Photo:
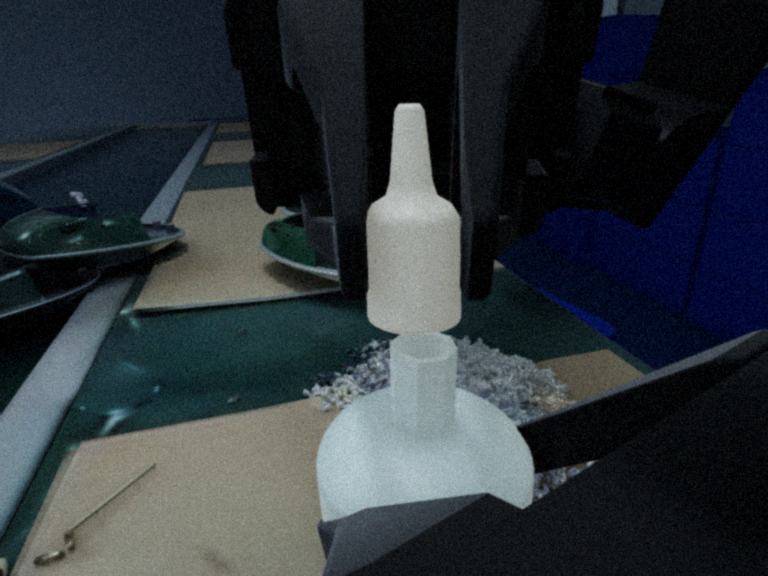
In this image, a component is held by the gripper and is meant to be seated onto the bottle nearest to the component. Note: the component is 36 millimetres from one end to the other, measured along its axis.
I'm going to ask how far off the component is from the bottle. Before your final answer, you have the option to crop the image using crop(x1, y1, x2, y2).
crop(250, 20, 690, 460)
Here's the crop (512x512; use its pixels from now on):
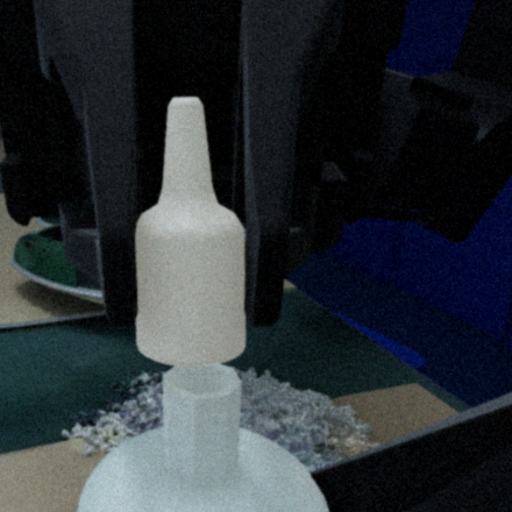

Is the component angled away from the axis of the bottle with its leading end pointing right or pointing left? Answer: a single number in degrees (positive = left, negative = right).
1

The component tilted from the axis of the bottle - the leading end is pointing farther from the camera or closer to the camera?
closer

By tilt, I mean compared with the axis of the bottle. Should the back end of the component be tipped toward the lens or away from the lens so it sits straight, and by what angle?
Toward the lens, 2°

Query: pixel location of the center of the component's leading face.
(190, 342)

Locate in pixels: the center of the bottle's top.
(201, 378)

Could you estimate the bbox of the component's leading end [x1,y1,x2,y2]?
[136, 321, 245, 366]

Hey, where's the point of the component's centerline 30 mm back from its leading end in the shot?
(192, 144)

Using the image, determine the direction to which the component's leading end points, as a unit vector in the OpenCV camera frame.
[0.02, 0.93, 0.36]

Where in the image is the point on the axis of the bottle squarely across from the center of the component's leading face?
(201, 337)
